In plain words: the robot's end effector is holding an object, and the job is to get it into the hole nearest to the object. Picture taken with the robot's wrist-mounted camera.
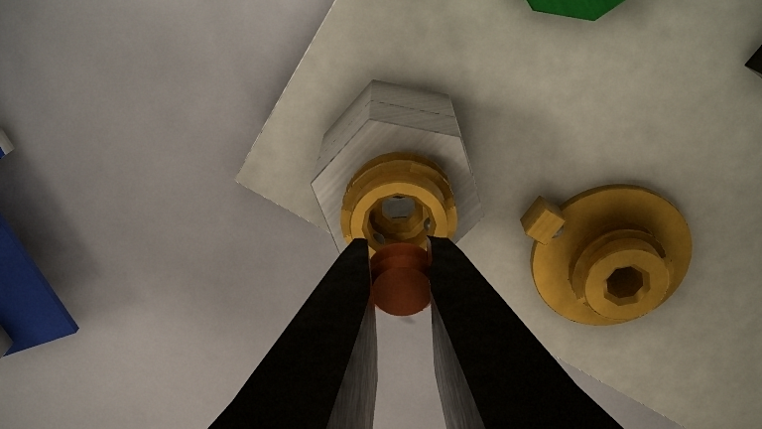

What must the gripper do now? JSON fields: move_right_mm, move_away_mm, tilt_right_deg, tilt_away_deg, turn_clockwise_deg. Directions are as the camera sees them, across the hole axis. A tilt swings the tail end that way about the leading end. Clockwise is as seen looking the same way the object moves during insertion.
{"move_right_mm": -0.2, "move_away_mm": 2.0, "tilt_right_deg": 0, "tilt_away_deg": -4, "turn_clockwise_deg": 0}
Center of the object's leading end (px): (401, 267)
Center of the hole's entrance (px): (399, 227)
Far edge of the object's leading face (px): (402, 295)
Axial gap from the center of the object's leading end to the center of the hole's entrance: 20 mm
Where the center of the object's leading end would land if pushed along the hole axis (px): (399, 218)
